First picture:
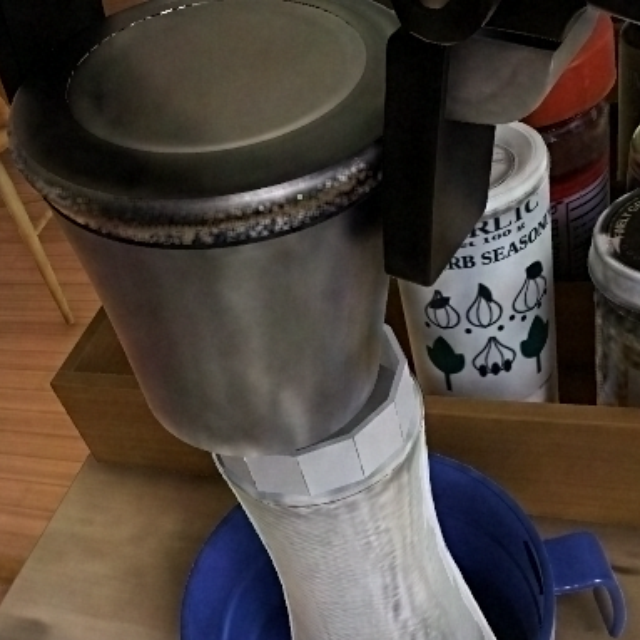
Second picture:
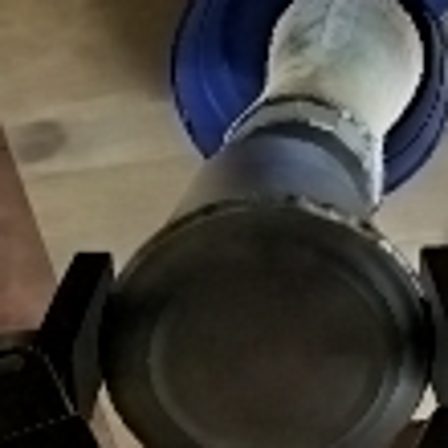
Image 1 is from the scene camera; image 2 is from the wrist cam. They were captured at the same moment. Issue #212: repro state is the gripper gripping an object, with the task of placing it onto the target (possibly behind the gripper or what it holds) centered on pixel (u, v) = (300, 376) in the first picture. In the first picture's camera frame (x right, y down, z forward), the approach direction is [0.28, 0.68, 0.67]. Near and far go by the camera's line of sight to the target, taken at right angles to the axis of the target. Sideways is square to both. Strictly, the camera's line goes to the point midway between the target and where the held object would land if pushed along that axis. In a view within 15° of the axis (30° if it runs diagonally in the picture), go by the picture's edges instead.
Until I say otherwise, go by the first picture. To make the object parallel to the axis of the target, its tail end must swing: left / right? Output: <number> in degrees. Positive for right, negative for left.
-8

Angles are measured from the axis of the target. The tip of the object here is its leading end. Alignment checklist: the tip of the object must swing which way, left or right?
right

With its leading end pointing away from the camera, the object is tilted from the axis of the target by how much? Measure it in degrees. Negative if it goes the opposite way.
+6

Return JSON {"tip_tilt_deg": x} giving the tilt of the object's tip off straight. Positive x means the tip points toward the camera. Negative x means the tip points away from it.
{"tip_tilt_deg": -6}
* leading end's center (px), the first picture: (259, 363)
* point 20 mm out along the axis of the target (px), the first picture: (275, 302)
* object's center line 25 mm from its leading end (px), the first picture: (244, 267)
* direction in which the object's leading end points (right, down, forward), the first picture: [0.12, 0.66, 0.74]
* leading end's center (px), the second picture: (272, 222)
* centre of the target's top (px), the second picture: (293, 192)
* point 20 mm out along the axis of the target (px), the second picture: (280, 225)
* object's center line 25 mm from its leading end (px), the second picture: (271, 267)
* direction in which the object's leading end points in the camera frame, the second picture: [-0.05, -0.30, 0.95]
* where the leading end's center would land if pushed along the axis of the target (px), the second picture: (277, 209)
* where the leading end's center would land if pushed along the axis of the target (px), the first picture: (268, 389)

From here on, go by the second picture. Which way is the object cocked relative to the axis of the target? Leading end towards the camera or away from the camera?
away

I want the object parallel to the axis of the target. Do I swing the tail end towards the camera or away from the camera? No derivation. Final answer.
away
